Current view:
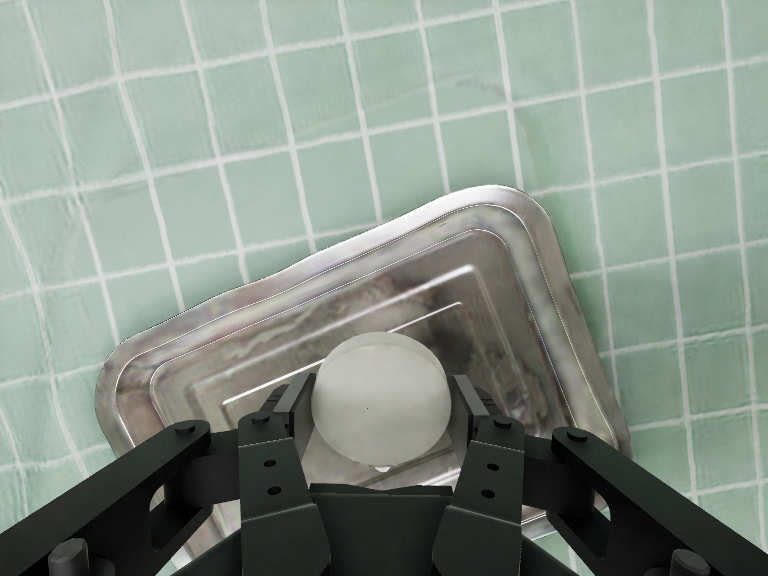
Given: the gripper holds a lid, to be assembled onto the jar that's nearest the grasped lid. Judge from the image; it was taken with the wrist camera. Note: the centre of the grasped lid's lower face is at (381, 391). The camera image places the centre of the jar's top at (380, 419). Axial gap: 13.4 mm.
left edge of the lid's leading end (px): (315, 392)
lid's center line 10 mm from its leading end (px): (381, 406)
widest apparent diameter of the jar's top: 104 px
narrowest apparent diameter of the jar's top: 97 px
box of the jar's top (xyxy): [329, 370, 431, 467]
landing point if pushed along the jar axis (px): (381, 379)

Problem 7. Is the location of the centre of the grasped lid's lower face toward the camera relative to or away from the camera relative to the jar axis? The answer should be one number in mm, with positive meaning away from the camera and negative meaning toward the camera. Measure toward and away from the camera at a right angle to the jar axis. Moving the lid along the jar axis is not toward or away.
-18.2

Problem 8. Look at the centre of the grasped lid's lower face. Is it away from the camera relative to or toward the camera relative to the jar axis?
toward

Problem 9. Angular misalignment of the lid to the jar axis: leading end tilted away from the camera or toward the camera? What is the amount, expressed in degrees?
toward, 11 degrees

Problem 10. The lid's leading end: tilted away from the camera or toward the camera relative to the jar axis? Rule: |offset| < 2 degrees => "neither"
toward

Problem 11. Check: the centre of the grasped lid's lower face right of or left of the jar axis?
right

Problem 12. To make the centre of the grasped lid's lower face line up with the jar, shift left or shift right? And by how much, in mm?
left, 0.7 mm
